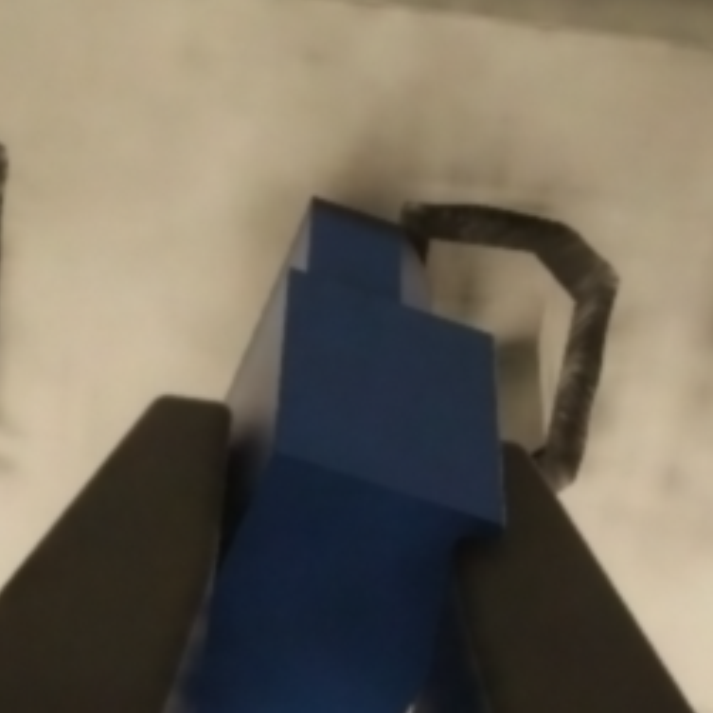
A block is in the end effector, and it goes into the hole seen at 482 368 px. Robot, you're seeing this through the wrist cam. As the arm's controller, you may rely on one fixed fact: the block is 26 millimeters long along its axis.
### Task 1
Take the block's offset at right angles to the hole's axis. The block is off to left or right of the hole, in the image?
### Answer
Left
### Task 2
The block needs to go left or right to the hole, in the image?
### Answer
Right
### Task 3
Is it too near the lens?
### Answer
Yes
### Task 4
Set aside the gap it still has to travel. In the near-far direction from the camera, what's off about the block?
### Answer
It's too near the camera.
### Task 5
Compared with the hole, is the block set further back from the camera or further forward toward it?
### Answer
Further forward
